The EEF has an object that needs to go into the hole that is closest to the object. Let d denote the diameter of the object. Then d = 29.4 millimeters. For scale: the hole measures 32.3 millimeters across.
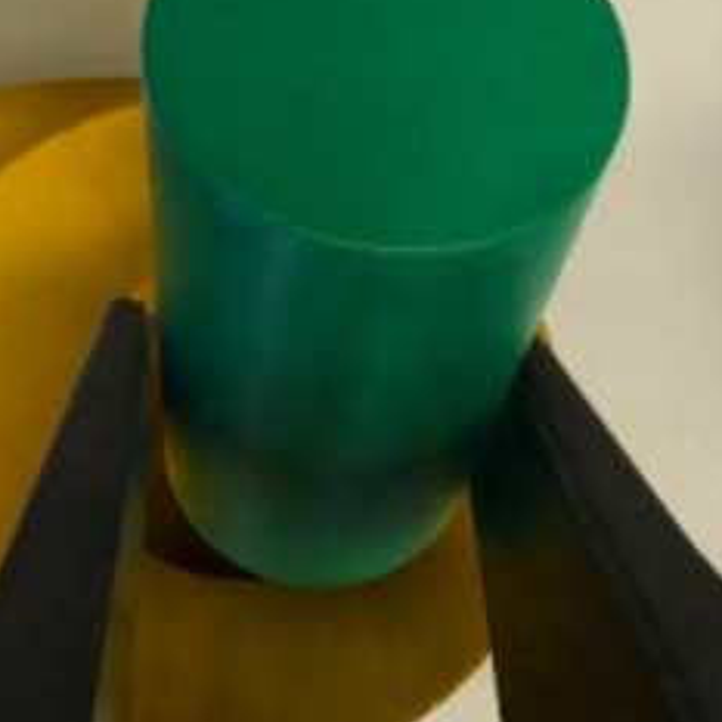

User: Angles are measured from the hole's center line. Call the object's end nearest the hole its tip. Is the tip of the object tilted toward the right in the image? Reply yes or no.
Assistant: yes

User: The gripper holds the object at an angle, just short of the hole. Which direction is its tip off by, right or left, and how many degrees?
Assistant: Right, 7 degrees

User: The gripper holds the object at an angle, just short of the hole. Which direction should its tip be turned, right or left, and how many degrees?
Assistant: Left, 7 degrees

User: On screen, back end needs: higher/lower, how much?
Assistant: Lower, 13°

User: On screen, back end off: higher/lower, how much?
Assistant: Higher, 13°

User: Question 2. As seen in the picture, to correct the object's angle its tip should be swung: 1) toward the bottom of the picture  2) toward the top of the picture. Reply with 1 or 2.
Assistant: 2

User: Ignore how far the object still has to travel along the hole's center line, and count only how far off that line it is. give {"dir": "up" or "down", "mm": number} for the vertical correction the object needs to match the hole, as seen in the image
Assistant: {"dir": "up", "mm": 3.1}

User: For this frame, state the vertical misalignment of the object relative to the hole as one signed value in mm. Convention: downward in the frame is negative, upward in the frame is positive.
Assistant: -3.1 mm

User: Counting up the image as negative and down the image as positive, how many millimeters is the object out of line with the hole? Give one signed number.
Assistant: +3.1 mm

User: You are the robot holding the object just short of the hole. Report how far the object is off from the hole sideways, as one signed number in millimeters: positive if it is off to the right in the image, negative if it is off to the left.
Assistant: +6.9 mm

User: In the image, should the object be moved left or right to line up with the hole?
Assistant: Left

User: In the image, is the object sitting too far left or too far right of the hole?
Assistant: Right
